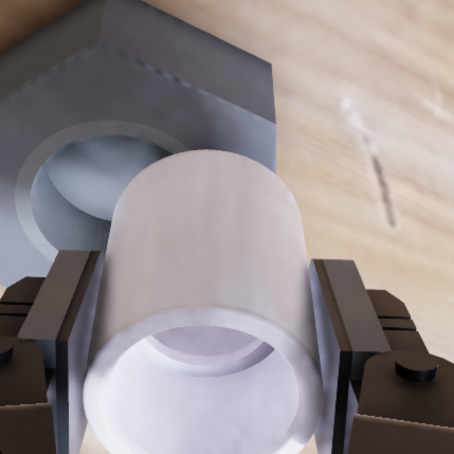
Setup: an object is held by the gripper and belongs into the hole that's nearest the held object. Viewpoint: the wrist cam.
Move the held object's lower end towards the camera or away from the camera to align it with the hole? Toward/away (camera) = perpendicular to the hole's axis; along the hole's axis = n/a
Away

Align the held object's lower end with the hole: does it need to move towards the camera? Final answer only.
No

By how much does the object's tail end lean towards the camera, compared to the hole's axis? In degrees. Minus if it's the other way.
5

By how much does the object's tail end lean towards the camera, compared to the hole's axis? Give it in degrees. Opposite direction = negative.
5

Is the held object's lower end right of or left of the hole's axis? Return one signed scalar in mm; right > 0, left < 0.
17.4
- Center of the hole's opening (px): [117, 207]
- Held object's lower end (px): [206, 232]
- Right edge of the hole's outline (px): [202, 215]
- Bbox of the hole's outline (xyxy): [31, 134, 203, 272]
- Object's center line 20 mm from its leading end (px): [205, 300]
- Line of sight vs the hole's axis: 37°
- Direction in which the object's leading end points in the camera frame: [0.02, -0.54, 0.84]
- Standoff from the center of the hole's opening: 21.6 mm
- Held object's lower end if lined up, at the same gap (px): [106, 277]
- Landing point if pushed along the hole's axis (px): [208, 163]
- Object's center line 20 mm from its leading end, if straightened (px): [204, 309]
